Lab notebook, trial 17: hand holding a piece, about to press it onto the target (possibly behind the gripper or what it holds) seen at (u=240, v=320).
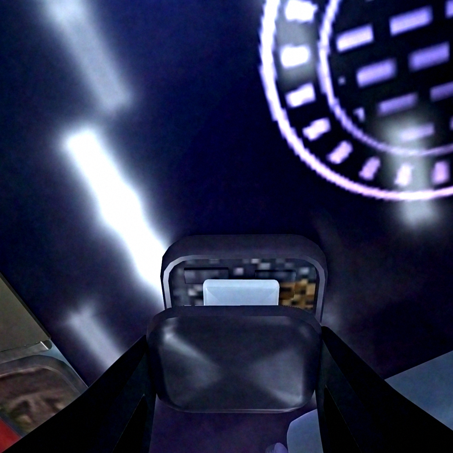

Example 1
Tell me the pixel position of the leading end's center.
(234, 358)
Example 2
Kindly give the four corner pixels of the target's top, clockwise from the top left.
(201, 285), (280, 286), (275, 350), (205, 350)
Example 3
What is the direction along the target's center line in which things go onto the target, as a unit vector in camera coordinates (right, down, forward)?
[0.02, -0.54, 0.84]
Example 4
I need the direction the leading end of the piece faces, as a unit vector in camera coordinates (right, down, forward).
[0.02, -0.50, 0.87]
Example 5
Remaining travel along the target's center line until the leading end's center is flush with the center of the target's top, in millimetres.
10.8 mm
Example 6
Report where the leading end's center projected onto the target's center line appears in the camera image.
(241, 351)
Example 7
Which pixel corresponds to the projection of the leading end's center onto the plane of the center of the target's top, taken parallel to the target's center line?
(234, 326)
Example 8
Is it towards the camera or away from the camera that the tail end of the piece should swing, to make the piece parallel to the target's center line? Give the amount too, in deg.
Away, 3°
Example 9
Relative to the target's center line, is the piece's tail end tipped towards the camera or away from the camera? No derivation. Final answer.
Towards
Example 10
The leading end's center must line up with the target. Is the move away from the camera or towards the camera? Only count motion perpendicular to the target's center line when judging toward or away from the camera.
Towards
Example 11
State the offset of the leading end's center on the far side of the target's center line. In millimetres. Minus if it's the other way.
2.5
